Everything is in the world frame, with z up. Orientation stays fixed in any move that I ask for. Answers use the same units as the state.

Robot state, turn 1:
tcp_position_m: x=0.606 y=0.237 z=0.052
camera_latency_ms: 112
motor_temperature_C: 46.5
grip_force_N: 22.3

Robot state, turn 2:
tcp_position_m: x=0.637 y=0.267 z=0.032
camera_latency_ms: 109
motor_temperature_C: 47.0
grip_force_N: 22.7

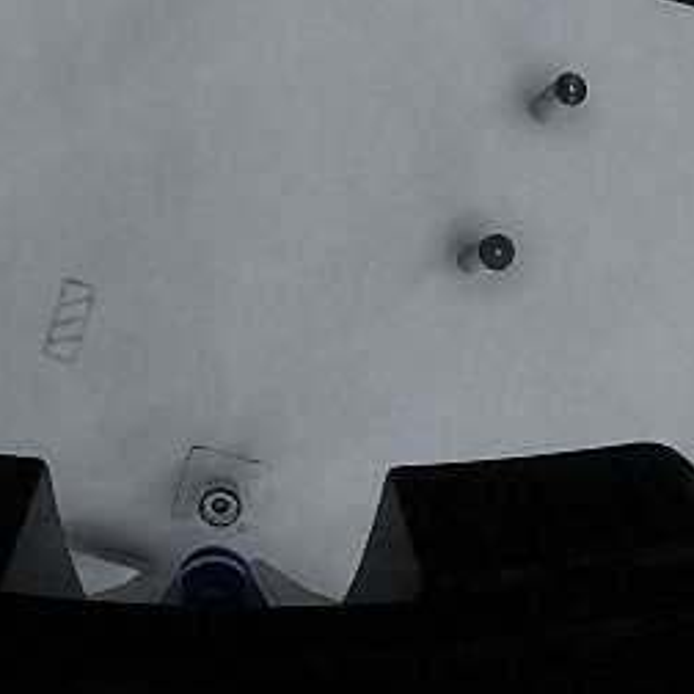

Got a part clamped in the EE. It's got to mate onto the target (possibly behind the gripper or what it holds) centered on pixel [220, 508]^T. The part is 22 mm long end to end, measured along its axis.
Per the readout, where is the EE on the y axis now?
0.267
